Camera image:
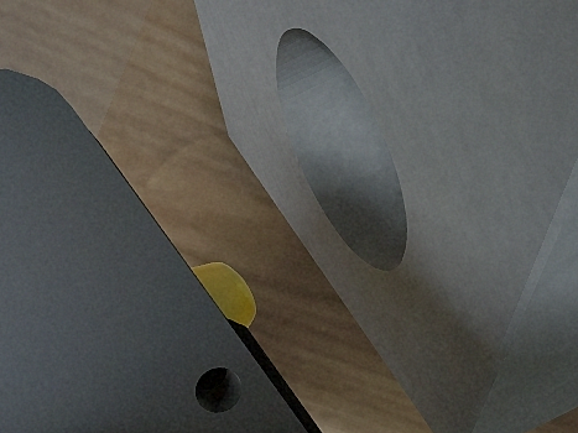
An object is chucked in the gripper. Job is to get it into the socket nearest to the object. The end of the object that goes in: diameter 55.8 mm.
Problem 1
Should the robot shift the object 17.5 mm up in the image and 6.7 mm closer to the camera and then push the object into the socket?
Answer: No. Swing the object's tail end 9.8 deg up in the image and 3.9 deg closer to the camera, pivoting on its leading end. Then make that move, and slide it straight in.
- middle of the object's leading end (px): [245, 282]
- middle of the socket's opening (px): [334, 157]
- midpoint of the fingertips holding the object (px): [93, 382]
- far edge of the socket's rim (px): [305, 178]
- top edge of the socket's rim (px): [279, 39]
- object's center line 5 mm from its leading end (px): [228, 294]
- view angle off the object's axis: 88.5 deg
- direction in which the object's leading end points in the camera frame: [0.81, -0.58, -0.06]
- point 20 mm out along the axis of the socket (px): [256, 194]
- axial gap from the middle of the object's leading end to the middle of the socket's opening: 30.2 mm
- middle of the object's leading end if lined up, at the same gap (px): [216, 213]
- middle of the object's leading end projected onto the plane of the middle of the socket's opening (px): [357, 228]
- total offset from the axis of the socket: 18.7 mm
